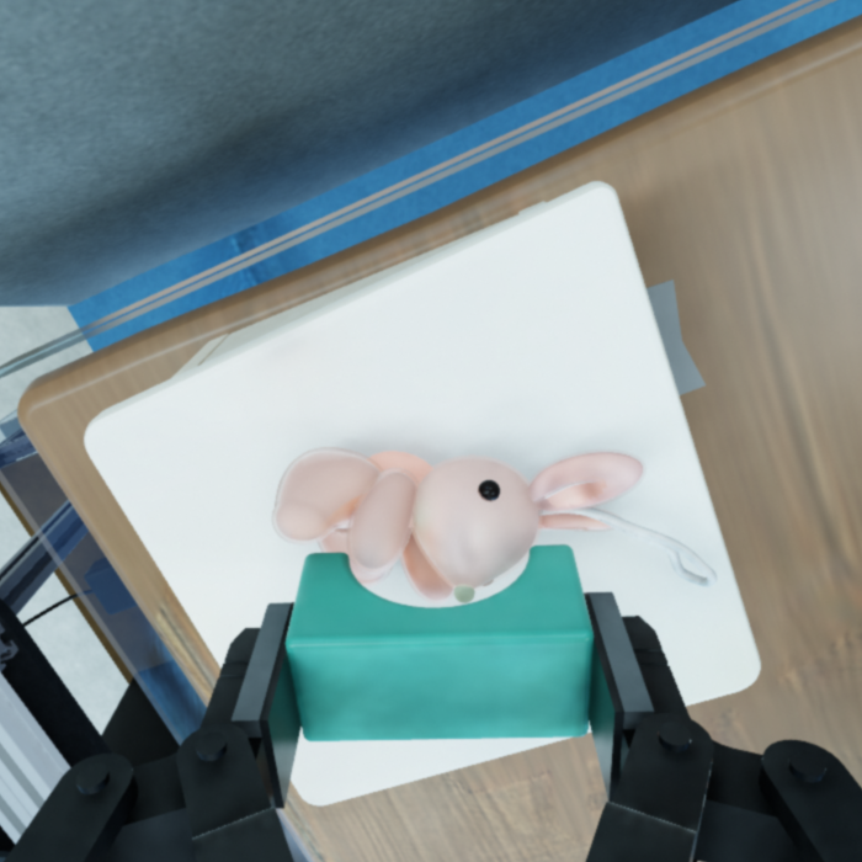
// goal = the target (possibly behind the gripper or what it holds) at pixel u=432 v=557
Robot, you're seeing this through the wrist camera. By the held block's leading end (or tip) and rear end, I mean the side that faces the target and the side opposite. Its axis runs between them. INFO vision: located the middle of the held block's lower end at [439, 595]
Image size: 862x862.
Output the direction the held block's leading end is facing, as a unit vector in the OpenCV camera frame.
[0.04, -0.50, 0.87]

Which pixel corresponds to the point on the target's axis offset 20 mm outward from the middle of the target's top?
[431, 598]

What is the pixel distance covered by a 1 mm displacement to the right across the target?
3.6

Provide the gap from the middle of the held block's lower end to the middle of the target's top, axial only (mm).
32.0 mm

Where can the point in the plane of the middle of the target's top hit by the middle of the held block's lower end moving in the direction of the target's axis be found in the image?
[440, 529]

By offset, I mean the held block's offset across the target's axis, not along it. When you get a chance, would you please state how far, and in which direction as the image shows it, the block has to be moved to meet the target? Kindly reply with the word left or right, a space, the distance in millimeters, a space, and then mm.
left 2.1 mm

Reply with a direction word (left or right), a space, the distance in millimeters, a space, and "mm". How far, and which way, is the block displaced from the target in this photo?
right 2.1 mm

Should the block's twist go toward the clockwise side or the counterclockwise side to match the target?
counterclockwise

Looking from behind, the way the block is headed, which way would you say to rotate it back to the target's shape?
Counterclockwise.

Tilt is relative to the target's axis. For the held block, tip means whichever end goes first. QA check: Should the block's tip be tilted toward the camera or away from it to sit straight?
The tip should be tilted 6.6° away from the camera.

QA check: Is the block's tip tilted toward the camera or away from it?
The tip is tilted 6.6° toward the camera.

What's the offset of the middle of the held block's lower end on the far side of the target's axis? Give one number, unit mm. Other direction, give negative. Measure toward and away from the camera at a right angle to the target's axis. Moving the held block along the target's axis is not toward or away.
-9.0

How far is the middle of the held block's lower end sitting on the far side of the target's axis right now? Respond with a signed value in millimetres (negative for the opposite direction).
-9.0

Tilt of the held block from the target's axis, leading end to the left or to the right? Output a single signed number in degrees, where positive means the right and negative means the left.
-0.5

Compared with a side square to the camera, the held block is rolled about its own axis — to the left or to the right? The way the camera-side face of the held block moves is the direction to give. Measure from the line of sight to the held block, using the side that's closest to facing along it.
Left
